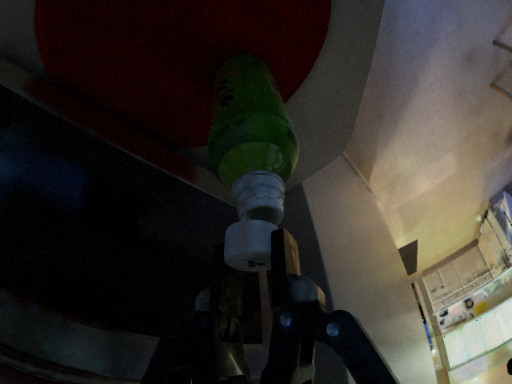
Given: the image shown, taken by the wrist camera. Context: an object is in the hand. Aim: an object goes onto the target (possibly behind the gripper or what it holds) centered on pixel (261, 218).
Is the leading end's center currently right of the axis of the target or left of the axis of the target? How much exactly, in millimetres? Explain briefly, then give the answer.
Leading end at (253, 233), target at (261, 218)
Gap along the axis ≈ 7.5 mm
Pushed straight on, it lands at (252, 221)
Its miss has a component of 9.8 px left
Scale that way ≈ 1.8 px/mm
Offset = 9.8 / 1.8 = 5.4 mm
So: left, 5.4 mm
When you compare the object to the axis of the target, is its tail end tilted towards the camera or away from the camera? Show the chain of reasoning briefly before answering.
Leading end at (253, 233)
10 mm back along its center line: (253, 249)
If it were straight, that would be at (254, 249)
The difference has a component of 0.4 px away from the camera
At about 0.88 px/mm, that's 0.4 / 0.88 = 0.5 mm
Its tail end leans asin(0.5 / 10) = 3° that way, so its leading end points towards the camera
So: away
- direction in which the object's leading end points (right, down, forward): [0.01, -0.78, 0.62]
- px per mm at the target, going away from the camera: 1.0
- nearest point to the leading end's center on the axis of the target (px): (263, 229)
